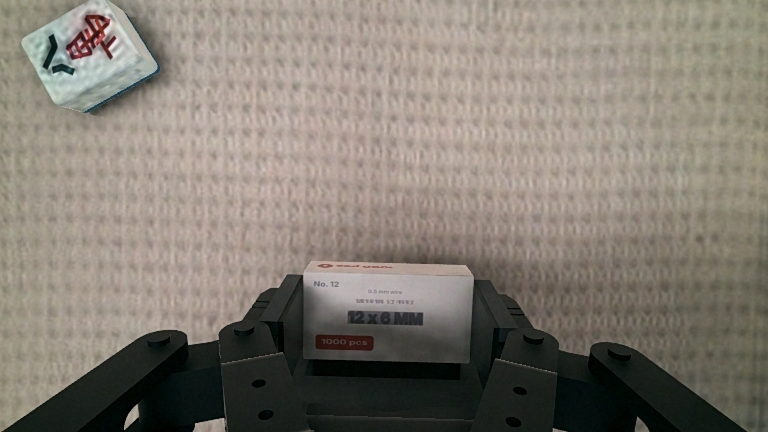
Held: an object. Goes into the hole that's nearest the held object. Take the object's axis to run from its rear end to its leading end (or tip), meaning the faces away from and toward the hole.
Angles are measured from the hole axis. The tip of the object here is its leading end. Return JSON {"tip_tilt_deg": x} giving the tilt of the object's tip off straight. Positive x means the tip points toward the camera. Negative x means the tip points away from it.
{"tip_tilt_deg": 9}
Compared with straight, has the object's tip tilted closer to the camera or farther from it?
Closer to the camera.
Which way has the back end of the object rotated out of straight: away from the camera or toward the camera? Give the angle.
Away from the camera, 9°
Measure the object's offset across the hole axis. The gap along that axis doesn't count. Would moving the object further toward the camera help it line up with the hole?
No
